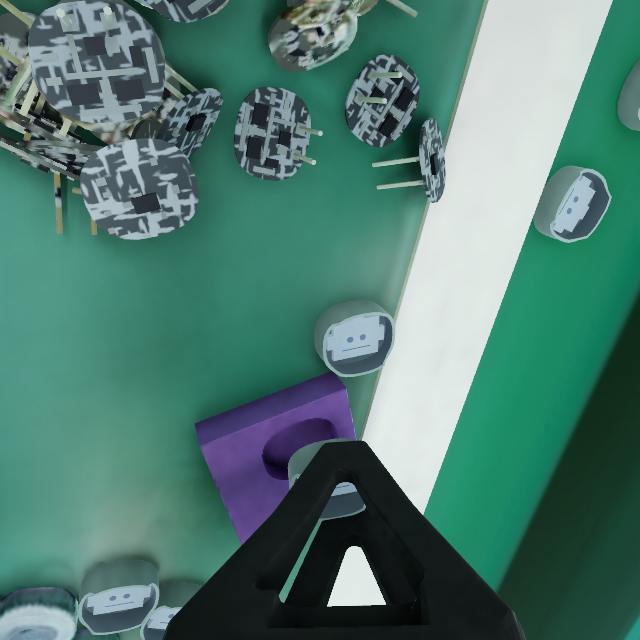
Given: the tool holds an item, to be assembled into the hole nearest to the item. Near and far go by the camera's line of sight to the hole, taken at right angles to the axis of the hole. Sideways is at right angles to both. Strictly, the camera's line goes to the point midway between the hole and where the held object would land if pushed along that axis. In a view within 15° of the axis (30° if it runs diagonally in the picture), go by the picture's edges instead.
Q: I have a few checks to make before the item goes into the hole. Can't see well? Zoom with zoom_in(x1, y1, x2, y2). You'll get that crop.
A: zoom_in(190, 340, 370, 520)
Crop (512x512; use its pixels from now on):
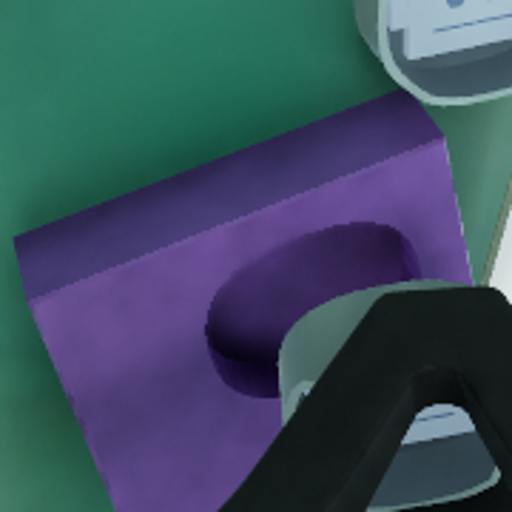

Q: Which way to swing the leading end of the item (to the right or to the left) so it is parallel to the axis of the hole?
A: Left

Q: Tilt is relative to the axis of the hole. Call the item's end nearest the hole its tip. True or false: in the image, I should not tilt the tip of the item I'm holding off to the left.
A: False

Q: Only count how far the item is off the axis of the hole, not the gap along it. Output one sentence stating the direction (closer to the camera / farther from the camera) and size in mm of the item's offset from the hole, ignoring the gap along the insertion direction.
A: The item is 1.4 mm closer to the camera.

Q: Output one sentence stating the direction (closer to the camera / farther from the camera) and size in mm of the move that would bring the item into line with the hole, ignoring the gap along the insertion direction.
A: Move it 1.4 mm farther from the camera.

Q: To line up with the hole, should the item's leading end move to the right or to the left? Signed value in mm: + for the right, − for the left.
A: -6.1
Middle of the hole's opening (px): (317, 312)
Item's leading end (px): (396, 358)
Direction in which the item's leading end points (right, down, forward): [-0.12, -0.47, 0.87]
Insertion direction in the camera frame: [-0.35, -0.41, 0.84]
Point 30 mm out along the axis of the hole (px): (401, 480)
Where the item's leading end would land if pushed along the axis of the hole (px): (354, 282)
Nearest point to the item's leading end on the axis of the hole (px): (356, 390)
